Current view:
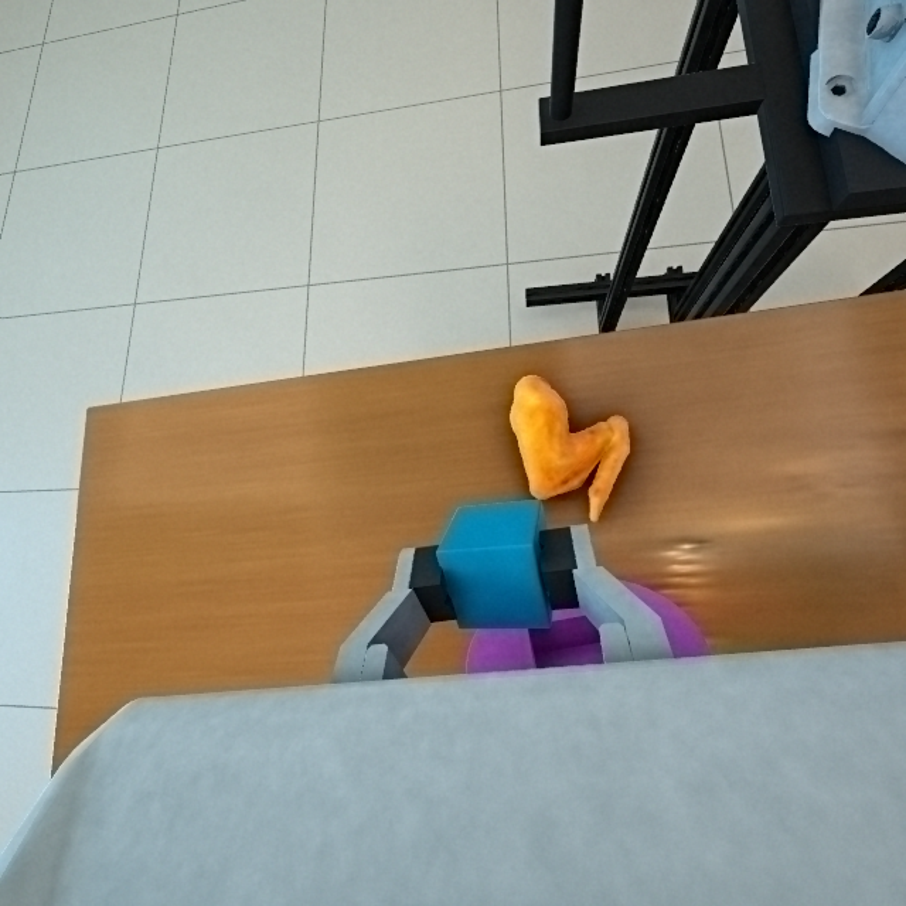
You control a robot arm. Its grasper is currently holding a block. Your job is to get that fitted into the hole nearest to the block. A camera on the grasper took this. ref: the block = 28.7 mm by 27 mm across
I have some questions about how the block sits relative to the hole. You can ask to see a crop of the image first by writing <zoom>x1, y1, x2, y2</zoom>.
<zoom>330, 400, 660, 730</zoom>
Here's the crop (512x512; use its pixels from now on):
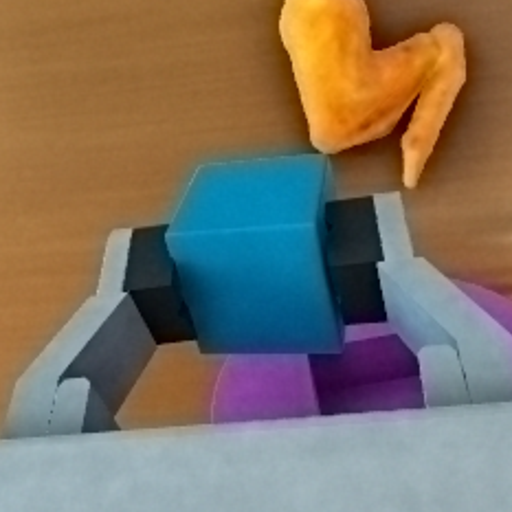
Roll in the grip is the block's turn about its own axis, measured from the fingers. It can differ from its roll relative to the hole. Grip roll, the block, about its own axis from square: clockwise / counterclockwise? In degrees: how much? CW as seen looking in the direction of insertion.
Clockwise, 7°
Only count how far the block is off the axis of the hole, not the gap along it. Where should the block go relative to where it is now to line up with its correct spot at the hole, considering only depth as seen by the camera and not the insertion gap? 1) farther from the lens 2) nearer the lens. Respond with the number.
1
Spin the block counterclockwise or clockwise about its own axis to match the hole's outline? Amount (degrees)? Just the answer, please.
Counterclockwise, 13°
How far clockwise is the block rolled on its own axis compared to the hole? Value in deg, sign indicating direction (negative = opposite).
13
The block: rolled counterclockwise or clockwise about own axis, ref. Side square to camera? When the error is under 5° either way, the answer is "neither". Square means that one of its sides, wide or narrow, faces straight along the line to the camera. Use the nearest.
Clockwise
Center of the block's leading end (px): (279, 309)
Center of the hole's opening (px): (386, 385)
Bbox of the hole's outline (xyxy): [306, 325, 486, 456]
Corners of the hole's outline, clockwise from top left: (306, 349), (440, 325), (486, 430), (324, 456)
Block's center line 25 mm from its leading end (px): (253, 206)
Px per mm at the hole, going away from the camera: 3.6
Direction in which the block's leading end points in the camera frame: [0.24, 0.91, 0.32]
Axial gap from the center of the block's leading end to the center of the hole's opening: 26.9 mm
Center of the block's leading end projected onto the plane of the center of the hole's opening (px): (304, 406)
